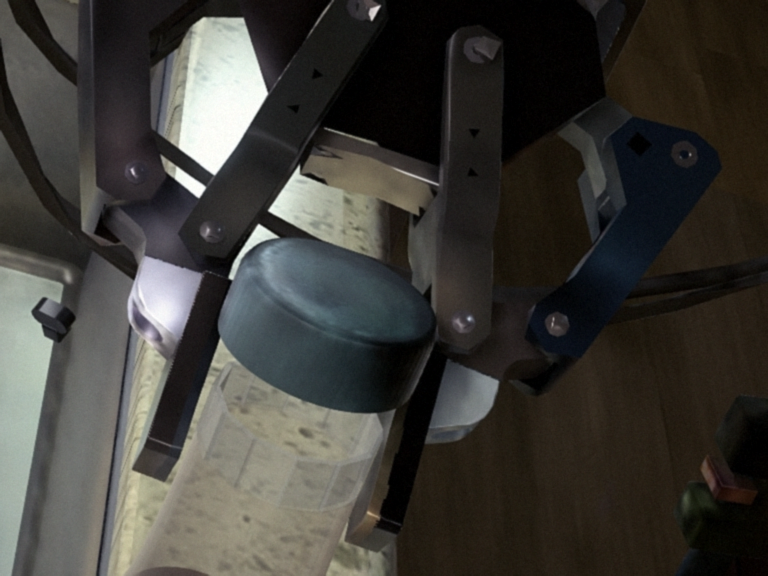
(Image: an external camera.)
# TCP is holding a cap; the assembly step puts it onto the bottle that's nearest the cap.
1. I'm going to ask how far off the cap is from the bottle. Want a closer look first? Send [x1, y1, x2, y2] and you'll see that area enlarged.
[200, 230, 500, 530]
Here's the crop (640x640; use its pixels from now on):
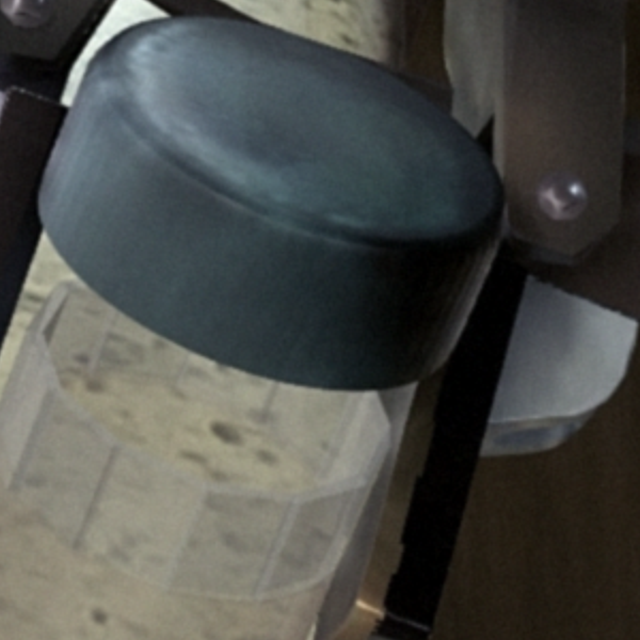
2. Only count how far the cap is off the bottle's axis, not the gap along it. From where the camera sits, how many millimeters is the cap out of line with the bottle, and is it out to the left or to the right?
1 mm, to the left
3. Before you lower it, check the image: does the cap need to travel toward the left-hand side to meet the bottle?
No
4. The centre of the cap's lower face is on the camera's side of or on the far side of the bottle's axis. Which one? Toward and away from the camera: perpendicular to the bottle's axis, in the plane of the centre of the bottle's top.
far side
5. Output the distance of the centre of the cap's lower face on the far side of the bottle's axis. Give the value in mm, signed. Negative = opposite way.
3
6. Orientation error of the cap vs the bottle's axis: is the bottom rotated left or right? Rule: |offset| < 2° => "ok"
ok
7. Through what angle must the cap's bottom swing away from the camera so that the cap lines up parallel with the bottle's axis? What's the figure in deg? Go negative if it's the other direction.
4
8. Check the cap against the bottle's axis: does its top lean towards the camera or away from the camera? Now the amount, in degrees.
4° away
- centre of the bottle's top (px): (211, 381)
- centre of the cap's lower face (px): (246, 266)
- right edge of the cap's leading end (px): (454, 351)
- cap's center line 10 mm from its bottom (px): (283, 175)
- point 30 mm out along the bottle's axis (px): (319, 116)
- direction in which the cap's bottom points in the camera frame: [-0.35, 0.84, 0.41]
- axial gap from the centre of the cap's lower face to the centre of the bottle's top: 11 mm
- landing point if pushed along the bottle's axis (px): (208, 360)
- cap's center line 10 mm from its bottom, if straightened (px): (282, 178)
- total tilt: 4°
